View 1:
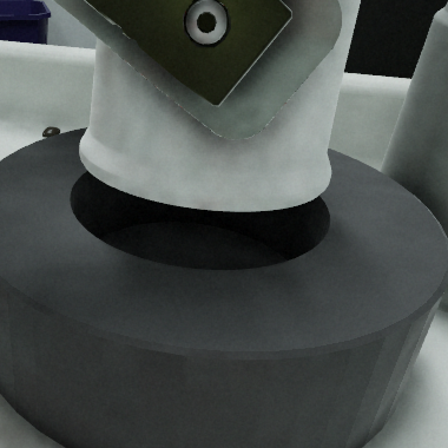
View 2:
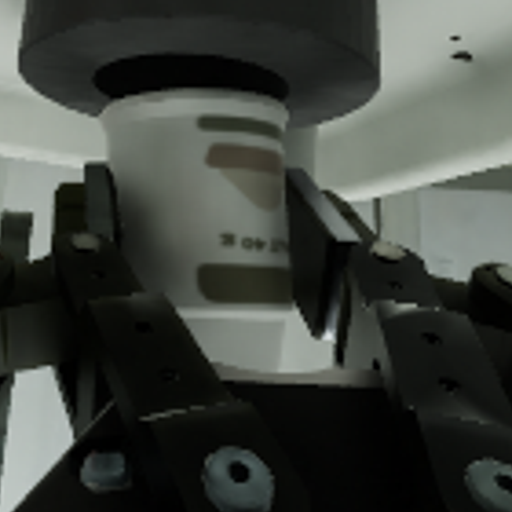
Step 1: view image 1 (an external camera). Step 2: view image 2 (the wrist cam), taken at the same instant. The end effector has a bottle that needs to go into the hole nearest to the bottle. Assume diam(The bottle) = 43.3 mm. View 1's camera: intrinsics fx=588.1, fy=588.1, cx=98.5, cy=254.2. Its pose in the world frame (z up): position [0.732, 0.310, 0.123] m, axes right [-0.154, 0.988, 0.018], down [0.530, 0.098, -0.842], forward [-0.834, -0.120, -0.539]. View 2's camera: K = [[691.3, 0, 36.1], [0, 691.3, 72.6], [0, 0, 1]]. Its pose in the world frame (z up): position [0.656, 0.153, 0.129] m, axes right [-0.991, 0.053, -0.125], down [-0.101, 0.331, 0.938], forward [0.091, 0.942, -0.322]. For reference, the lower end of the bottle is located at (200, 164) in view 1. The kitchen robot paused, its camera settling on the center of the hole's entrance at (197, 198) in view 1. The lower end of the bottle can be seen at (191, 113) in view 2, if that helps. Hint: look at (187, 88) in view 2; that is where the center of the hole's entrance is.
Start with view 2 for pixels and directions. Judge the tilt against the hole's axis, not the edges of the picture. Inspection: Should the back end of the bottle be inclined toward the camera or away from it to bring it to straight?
The back end should be inclined 2° toward the camera.
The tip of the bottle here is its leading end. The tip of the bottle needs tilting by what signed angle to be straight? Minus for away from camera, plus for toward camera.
-2°
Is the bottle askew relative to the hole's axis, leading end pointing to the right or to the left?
left
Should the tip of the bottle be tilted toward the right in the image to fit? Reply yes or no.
yes
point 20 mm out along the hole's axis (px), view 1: (210, 89)
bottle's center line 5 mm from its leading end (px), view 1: (204, 137)
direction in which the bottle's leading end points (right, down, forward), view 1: [-0.06, 0.89, 0.46]
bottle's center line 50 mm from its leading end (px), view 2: (200, 337)
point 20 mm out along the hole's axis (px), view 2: (183, 169)
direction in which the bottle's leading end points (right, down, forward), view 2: [0.03, -0.95, 0.30]
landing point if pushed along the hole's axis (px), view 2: (192, 88)
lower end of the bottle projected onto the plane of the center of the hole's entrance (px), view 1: (197, 196)
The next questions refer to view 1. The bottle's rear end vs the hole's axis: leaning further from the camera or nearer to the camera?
further
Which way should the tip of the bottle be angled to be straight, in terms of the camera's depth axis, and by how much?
Away from the camera, 6°
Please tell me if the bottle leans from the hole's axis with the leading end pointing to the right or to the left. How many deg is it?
left, 1°
